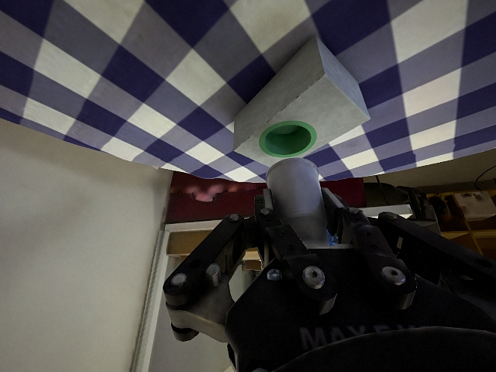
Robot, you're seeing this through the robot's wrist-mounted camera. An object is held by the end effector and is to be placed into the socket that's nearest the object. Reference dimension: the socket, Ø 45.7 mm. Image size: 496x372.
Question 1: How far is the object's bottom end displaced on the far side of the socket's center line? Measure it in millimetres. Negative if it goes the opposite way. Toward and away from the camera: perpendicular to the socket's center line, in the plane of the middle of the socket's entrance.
-5.6
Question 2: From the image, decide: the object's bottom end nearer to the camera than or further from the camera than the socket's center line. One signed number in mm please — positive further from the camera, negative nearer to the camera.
-5.6
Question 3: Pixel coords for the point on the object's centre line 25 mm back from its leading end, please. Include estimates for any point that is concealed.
(295, 200)
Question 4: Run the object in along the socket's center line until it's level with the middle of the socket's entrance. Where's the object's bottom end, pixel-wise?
(287, 137)
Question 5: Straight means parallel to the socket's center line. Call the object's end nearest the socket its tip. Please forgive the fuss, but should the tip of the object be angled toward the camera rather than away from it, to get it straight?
Yes
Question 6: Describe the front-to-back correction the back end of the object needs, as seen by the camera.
Leaning away from the camera
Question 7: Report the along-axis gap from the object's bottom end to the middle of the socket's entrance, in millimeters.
42.8 mm
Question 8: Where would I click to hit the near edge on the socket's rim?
(285, 125)
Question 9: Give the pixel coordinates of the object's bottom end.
(291, 176)
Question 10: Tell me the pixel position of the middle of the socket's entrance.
(287, 141)
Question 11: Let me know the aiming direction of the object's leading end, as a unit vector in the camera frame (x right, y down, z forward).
[0.01, -0.78, 0.63]
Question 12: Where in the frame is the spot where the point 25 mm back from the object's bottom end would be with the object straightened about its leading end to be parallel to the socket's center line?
(294, 203)
